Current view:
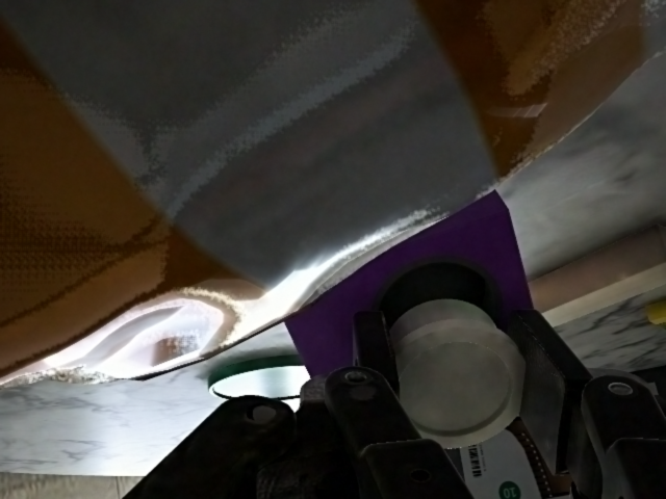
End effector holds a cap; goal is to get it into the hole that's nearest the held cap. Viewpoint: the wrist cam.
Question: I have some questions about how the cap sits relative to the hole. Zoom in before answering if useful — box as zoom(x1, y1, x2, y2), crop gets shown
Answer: zoom(350, 220, 550, 420)
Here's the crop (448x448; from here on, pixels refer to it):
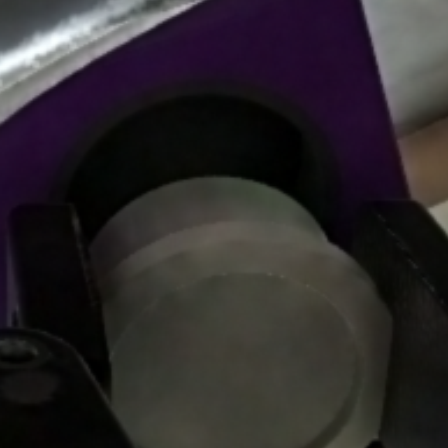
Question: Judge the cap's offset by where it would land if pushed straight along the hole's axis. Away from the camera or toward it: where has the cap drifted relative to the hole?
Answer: Away from it
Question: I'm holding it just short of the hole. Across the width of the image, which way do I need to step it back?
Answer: To the right.
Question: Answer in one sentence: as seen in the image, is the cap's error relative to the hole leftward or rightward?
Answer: Its error is leftward.
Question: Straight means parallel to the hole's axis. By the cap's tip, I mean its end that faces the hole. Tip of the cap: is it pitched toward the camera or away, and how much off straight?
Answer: Away, 2°
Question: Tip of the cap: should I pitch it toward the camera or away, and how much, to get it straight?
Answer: Toward, 2°
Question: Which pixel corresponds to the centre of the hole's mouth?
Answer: [194, 209]
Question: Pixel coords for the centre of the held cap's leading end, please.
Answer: [204, 288]
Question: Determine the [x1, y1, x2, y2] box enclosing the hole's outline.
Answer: [63, 94, 324, 316]
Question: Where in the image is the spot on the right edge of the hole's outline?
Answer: [321, 169]
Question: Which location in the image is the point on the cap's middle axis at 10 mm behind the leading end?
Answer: [221, 342]
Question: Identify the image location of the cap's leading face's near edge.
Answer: [169, 182]
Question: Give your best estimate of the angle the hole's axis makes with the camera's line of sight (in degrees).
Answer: 35
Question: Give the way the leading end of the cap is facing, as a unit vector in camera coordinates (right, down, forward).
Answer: [-0.03, -0.44, 0.90]
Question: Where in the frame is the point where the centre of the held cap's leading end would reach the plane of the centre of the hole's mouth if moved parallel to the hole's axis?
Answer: [192, 249]
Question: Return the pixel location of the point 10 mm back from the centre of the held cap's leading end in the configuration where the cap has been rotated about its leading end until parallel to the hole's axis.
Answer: [223, 344]
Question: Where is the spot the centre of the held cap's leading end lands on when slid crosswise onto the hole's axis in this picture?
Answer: [207, 247]
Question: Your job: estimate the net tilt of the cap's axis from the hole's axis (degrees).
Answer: 2
